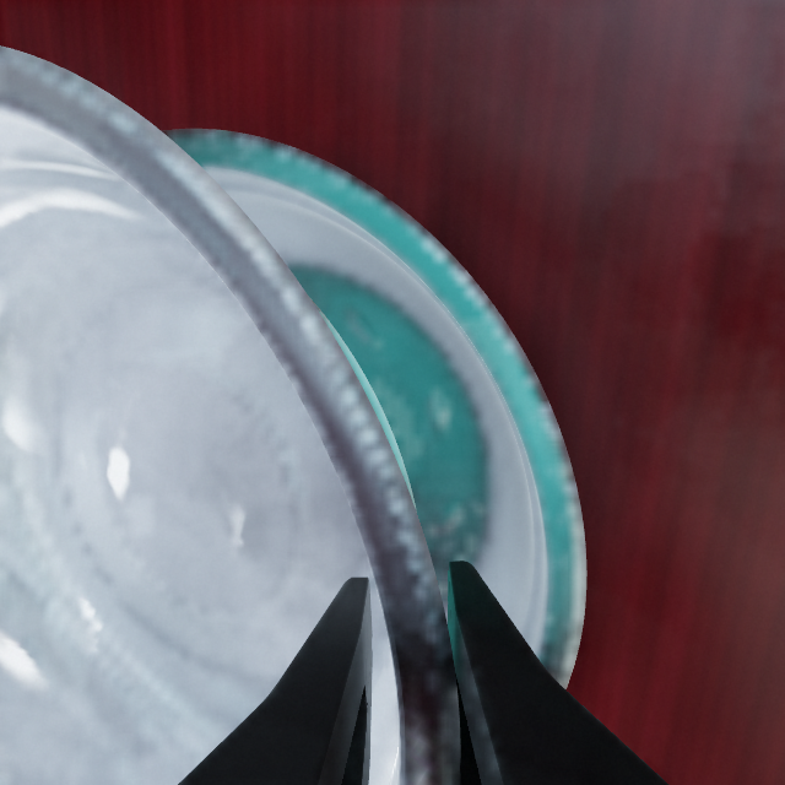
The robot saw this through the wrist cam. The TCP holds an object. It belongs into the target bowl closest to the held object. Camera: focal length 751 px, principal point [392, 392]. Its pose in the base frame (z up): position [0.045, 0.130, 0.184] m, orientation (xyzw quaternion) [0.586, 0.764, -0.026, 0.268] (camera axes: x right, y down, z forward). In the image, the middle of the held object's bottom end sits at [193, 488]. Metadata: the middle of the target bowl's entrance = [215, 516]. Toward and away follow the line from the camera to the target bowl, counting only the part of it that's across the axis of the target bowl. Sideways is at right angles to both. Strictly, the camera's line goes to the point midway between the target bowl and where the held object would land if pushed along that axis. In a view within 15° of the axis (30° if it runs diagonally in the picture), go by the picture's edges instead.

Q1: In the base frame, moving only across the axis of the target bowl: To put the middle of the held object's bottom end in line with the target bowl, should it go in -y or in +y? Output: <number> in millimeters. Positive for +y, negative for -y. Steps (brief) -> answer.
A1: Move down in the image ≈ 8.7 mm, along [0.69, 0.72, 0.00]
Move away from the camera ≈ 13.4 mm, along [0.72, -0.69, 0.00]
y: 8.7 × 0.72 + 13.4 × -0.69 = -3.0 mm
Answer: -3.0
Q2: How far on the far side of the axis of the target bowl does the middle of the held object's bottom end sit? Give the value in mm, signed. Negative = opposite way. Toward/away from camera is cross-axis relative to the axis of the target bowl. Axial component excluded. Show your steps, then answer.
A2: Leading end at [193, 488], target bowl at [215, 516]
Gap along the axis ≈ 13.4 mm
Pushed straight in, it lands at [229, 467]
Its miss has a component of 38.4 px toward the camera
Scale that way ≈ 2.86 px/mm
Offset = 38.4 / 2.86 = 13.4 mm
Answer: -13.4
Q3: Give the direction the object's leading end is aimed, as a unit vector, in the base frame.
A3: [0.00, 0.06, -1.00]
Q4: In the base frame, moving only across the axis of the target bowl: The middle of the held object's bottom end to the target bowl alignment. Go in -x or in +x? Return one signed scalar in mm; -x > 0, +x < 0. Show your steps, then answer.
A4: Move down in the image ≈ 8.7 mm, along [0.69, 0.72, 0.00]
Move away from the camera ≈ 13.4 mm, along [0.72, -0.69, 0.00]
x: 8.7 × 0.69 + 13.4 × 0.72 = 15.7 mm
Answer: -15.7
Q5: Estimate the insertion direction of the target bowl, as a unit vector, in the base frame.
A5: [0.00, 0.00, -1.00]
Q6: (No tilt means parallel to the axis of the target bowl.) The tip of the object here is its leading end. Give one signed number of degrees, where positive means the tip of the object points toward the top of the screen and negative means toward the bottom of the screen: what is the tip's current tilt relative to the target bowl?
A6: -3
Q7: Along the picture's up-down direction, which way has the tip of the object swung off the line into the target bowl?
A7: Downward
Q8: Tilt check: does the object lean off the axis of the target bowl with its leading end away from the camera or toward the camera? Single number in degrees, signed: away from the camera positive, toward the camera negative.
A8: -2
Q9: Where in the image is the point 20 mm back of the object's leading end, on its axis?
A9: [125, 522]
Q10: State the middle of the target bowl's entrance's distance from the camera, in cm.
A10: 20.0 cm
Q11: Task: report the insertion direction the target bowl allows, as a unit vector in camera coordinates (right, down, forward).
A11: [0.44, -0.27, 0.85]
